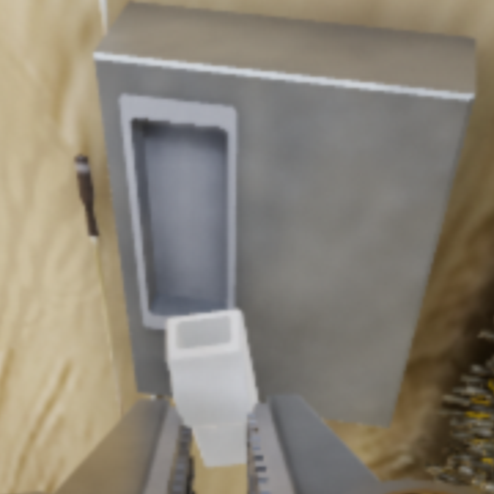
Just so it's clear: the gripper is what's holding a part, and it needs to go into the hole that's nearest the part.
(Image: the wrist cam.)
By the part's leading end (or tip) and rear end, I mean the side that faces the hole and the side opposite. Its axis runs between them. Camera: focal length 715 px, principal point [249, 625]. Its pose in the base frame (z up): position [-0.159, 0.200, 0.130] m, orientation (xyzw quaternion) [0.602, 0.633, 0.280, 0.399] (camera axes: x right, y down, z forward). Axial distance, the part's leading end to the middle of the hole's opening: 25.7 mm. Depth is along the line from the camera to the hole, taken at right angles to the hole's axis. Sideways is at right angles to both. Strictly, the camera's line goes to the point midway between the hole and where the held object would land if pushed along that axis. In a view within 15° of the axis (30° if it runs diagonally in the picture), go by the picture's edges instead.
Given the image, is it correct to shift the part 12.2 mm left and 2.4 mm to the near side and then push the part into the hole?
No. Swing the part's rear end 15.6 degrees left and 8.6 degrees to the near side, pivoting on its leading end. Turn it 8.3 degrees clockwise, as seen from its rear end. Then make that move, and push it straight in.
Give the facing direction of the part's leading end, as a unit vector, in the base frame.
[-0.24, -0.19, -0.95]
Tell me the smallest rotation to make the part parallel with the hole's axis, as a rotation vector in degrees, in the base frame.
[11, -14, 0]
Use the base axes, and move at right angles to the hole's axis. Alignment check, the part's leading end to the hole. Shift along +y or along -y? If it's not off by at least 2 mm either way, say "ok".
-y
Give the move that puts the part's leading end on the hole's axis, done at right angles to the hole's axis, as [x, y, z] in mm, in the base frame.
[-6.9, -10.4, 0.0]
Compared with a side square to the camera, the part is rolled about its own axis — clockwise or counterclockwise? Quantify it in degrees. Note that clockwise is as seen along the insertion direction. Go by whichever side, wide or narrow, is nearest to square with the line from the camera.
counterclockwise, 8.3 degrees
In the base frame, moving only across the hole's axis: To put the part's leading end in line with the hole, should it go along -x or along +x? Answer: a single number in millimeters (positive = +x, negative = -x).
-6.9
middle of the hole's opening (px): [183, 232]
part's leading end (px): [220, 377]
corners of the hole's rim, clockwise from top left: [129, 117], [227, 128], [227, 324], [148, 314]
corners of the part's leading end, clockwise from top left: [165, 316], [241, 306], [263, 426], [204, 433]
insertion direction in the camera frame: [0.17, -0.83, 0.53]
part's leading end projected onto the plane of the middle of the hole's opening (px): [249, 277]
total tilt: 17.8 degrees
